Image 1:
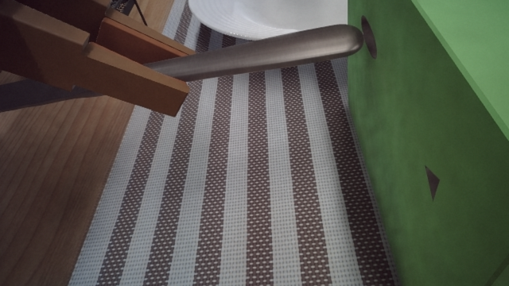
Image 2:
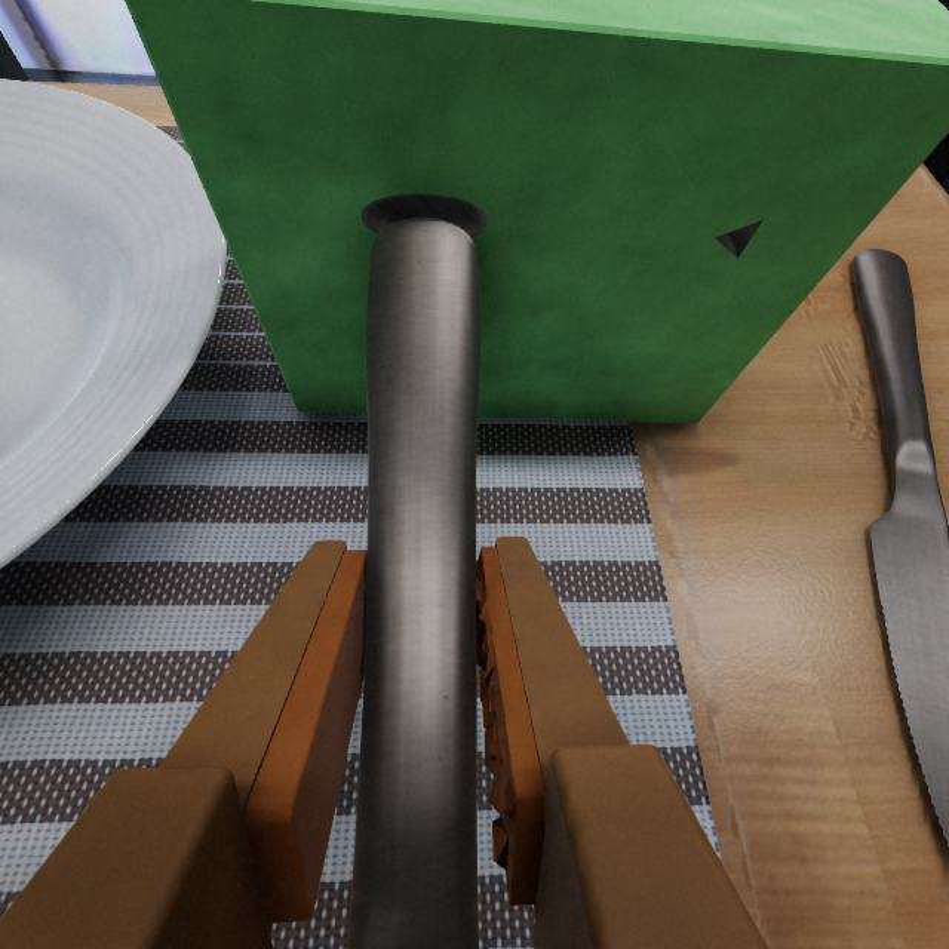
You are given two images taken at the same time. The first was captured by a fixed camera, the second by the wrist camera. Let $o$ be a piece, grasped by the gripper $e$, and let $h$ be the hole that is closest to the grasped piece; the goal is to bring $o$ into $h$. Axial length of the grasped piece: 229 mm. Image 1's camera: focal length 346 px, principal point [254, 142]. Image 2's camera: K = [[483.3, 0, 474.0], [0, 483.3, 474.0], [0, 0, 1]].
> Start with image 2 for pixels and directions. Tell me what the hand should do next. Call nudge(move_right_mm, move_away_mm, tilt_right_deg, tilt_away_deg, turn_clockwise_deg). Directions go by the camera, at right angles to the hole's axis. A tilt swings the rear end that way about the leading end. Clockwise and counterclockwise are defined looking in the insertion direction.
nudge(-0.2, 0.7, -1, 1, 0)
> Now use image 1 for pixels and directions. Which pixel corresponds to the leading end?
[363, 36]
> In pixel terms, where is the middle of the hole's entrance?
[368, 36]
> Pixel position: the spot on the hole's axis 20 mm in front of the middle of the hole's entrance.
[312, 46]
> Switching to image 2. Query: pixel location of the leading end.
[425, 223]
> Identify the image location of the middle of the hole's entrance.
[424, 220]
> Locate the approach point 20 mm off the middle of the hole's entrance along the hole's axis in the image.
[421, 291]
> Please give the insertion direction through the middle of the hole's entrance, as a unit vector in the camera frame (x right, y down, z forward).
[-0.02, -0.88, 0.47]
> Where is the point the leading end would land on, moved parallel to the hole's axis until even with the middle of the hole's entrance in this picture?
[425, 216]
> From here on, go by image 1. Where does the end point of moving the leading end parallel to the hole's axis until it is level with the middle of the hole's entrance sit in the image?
[368, 35]
